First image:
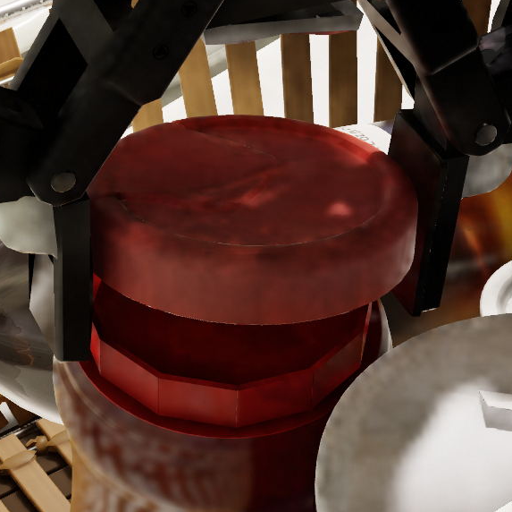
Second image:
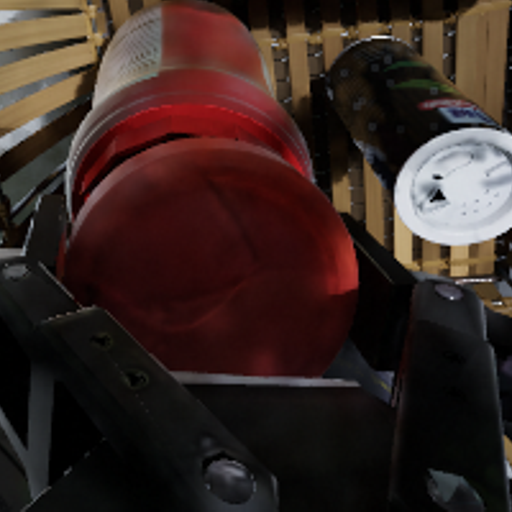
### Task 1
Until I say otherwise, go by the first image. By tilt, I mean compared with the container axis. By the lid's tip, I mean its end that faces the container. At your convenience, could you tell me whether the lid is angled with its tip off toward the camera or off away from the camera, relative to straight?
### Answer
Toward
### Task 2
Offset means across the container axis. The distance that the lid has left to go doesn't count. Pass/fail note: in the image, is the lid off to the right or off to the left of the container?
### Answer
Off to the right
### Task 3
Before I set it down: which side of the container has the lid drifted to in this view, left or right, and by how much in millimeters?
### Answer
Right, 4 millimeters
